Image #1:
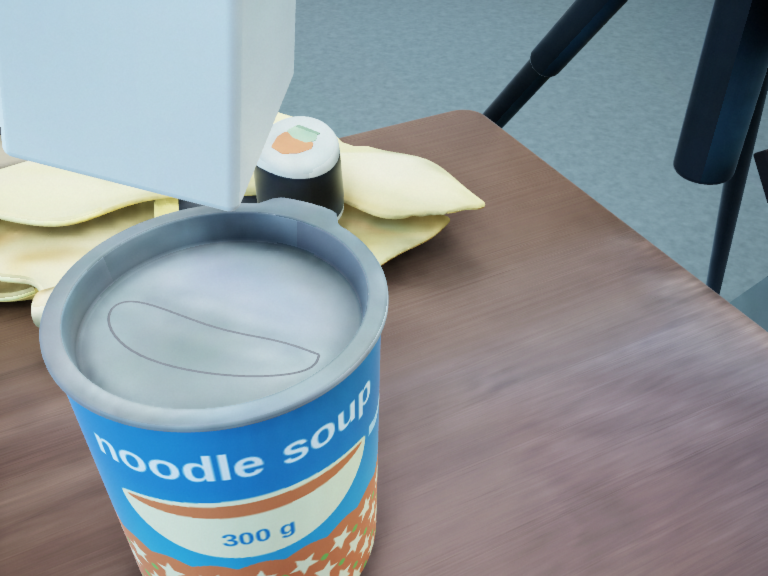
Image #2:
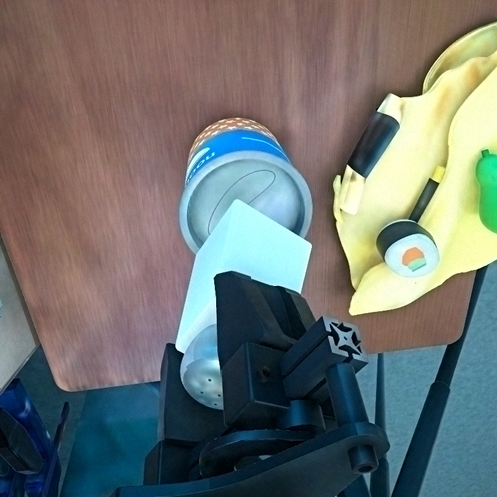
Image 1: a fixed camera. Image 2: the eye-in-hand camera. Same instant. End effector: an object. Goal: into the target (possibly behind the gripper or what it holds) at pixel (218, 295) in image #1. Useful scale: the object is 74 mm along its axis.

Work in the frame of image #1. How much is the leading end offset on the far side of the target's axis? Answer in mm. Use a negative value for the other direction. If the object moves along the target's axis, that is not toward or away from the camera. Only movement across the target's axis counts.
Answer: -2.4

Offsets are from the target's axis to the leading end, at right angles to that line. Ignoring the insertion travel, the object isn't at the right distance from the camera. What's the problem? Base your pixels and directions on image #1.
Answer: It's too close to the camera.

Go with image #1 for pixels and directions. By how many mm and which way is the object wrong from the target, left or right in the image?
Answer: 3.6 mm left

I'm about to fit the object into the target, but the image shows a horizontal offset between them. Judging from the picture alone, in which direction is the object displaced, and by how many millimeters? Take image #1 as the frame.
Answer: Left, 3.6 mm.

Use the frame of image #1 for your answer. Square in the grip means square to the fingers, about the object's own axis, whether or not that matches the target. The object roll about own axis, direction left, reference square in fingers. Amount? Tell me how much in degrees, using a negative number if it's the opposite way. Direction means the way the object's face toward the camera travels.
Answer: 2

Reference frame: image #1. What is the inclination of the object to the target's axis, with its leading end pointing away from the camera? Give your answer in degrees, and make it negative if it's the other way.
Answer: 14

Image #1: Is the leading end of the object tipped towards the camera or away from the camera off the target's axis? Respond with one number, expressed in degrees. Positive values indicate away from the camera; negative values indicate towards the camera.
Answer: 14

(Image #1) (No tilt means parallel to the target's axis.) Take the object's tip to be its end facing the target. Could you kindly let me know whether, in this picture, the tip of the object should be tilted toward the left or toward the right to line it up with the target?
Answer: The tip should be tilted toward the right.

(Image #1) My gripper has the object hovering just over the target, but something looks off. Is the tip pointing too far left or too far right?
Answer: Too far left.
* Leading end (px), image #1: [161, 112]
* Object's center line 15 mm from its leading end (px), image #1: [159, 30]
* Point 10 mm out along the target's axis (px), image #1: [210, 254]
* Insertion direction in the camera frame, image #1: [0.01, 0.77, 0.63]
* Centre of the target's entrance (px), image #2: [246, 216]
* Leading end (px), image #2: [252, 249]
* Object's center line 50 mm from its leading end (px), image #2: [232, 335]
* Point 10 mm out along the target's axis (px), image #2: [249, 225]
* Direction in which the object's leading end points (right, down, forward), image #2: [0.14, -0.56, 0.81]
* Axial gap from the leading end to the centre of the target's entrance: 40.7 mm
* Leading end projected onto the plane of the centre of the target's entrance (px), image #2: [242, 209]
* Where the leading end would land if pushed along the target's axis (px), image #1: [200, 306]
